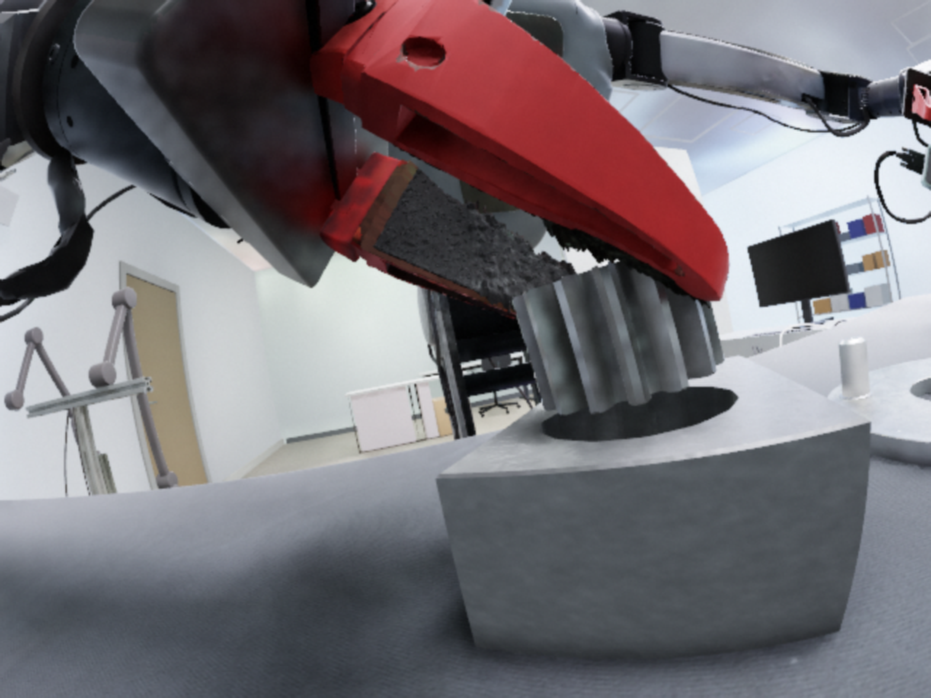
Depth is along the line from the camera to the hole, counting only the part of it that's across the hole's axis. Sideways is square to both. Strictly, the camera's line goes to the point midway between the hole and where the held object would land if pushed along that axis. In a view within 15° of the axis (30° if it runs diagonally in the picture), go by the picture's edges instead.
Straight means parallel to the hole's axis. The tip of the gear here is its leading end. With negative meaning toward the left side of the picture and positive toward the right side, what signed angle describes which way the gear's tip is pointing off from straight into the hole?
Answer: +5°
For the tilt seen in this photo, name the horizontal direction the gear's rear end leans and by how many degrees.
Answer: Left, 5°
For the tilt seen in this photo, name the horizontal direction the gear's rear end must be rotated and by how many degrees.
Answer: Right, 5°
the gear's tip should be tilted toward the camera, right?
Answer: yes
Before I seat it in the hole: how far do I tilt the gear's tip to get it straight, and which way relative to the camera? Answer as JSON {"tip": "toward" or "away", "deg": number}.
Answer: {"tip": "toward", "deg": 4}
